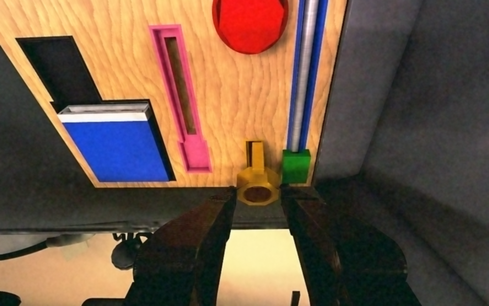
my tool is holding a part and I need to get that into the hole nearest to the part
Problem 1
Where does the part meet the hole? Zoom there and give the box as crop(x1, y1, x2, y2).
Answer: crop(180, 80, 310, 210)
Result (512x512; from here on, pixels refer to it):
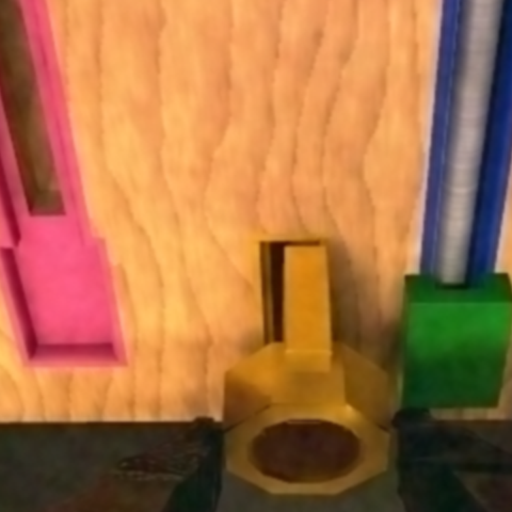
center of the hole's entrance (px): (291, 326)
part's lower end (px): (303, 316)
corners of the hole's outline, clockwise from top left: (261, 242), (317, 242), (317, 398), (269, 398)
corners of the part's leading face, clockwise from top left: (284, 244), (327, 244), (319, 377), (282, 377)
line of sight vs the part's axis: 50°
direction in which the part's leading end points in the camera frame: [0.02, -0.74, 0.67]
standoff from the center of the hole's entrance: 4.0 mm
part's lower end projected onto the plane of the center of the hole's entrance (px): (302, 301)
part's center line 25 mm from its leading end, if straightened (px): (304, 422)
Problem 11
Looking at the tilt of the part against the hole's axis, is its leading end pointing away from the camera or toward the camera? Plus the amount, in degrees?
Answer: toward, 8°
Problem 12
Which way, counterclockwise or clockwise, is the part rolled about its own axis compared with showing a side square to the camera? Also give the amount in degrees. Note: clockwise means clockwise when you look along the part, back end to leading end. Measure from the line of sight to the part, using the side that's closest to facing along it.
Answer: clockwise, 2°
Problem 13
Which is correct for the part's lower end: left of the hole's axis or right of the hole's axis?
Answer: right
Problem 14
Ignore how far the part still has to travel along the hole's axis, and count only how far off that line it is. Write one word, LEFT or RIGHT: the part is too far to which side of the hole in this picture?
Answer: RIGHT
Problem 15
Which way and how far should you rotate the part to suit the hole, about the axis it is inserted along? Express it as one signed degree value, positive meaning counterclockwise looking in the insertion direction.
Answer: +2°
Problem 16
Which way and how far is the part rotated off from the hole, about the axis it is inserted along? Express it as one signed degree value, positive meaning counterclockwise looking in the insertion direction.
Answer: -2°
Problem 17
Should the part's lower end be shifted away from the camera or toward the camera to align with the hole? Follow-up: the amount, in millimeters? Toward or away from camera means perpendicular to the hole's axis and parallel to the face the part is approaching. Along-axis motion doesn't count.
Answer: away, 6.0 mm
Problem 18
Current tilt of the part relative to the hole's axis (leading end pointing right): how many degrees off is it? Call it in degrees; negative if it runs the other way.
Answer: -1
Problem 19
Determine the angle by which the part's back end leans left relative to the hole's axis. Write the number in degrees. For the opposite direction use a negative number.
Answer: -1
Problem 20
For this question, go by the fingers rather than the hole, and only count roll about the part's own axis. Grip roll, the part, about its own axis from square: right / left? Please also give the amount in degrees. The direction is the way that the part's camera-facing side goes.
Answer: right, 1°
